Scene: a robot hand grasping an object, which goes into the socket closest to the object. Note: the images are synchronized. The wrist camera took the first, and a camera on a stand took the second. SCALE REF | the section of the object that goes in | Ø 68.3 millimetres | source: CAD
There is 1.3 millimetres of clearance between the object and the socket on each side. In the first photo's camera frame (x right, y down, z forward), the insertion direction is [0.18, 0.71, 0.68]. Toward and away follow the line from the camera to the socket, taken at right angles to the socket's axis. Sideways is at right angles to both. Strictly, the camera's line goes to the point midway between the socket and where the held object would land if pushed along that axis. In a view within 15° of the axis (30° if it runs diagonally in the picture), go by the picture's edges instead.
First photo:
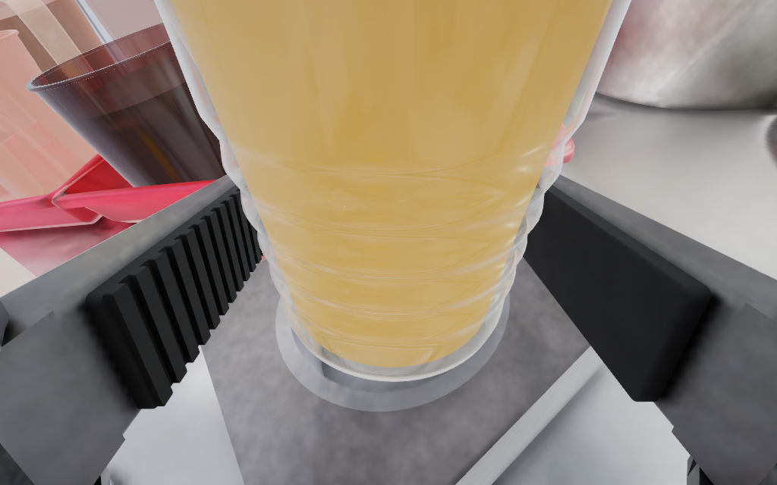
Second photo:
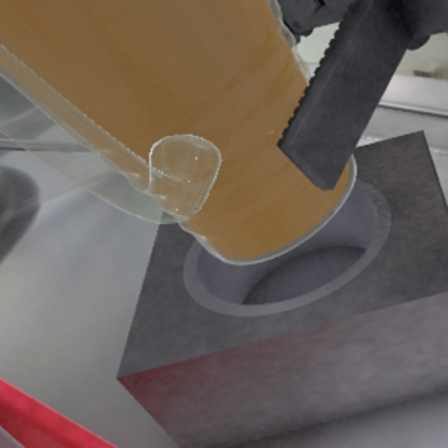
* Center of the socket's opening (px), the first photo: (387, 289)
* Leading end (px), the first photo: (392, 291)
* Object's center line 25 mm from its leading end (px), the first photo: (392, 225)
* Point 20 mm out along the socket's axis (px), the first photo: (376, 250)
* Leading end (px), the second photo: (284, 204)
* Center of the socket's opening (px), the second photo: (287, 237)
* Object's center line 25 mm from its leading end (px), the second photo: (244, 153)
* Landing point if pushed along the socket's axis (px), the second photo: (293, 222)
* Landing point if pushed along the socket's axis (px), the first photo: (397, 307)
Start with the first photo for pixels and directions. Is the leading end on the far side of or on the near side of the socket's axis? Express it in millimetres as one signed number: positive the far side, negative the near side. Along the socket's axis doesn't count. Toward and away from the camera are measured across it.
-8.7
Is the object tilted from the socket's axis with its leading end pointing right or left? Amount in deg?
Left, 11 degrees
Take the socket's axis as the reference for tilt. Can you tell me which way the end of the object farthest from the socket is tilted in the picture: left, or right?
Right
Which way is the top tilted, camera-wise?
Away from the camera.
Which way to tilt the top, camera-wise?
Toward the camera.
